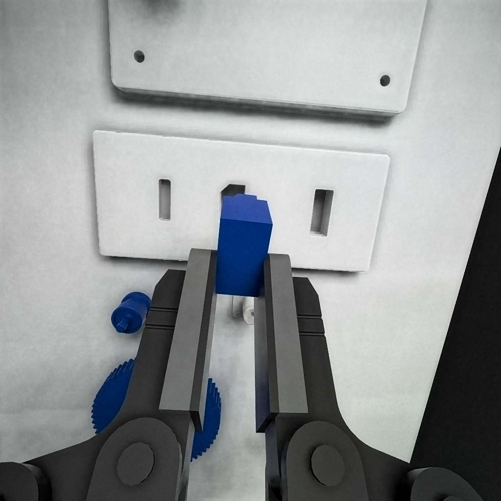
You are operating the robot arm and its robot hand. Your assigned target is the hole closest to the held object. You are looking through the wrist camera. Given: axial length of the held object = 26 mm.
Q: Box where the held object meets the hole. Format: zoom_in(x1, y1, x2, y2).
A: zoom_in(180, 160, 310, 290)
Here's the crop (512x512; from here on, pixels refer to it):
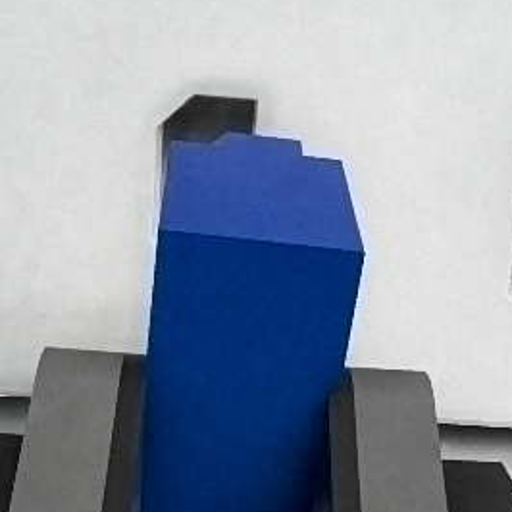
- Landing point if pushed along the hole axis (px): [238, 188]
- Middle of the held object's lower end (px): [238, 232]
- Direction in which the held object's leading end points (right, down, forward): [-0.03, -0.48, 0.88]
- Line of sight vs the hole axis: 8°
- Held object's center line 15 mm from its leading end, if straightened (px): [238, 268]
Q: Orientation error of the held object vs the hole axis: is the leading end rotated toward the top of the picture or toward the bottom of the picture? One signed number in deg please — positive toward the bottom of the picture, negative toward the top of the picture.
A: -13
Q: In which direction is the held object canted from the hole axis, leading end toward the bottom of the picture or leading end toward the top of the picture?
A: Up
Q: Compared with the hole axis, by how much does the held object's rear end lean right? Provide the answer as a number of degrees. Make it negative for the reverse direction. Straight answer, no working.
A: 0
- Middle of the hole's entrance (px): [203, 187]
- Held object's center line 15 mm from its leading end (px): [239, 315]
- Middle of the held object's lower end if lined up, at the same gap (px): [193, 231]
